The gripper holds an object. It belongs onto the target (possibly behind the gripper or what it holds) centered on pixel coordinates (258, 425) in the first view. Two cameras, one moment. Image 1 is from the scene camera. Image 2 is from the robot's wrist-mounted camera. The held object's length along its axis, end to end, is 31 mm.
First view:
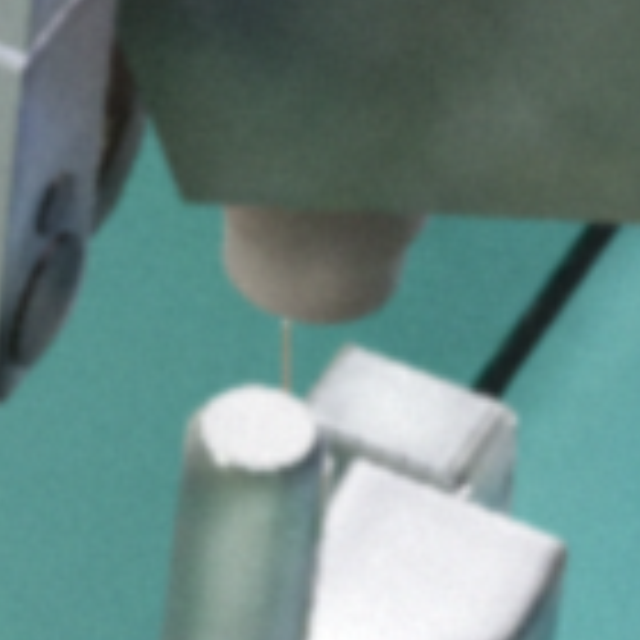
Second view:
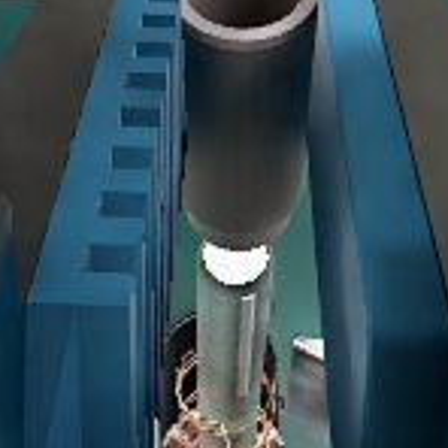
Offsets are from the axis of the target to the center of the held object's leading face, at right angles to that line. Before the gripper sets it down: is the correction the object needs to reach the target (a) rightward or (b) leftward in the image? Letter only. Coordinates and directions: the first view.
b

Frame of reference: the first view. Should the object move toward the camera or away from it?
away

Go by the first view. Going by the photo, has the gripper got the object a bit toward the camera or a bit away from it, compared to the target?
A bit toward the camera, 0.7 mm.

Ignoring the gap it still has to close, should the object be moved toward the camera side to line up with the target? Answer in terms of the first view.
No
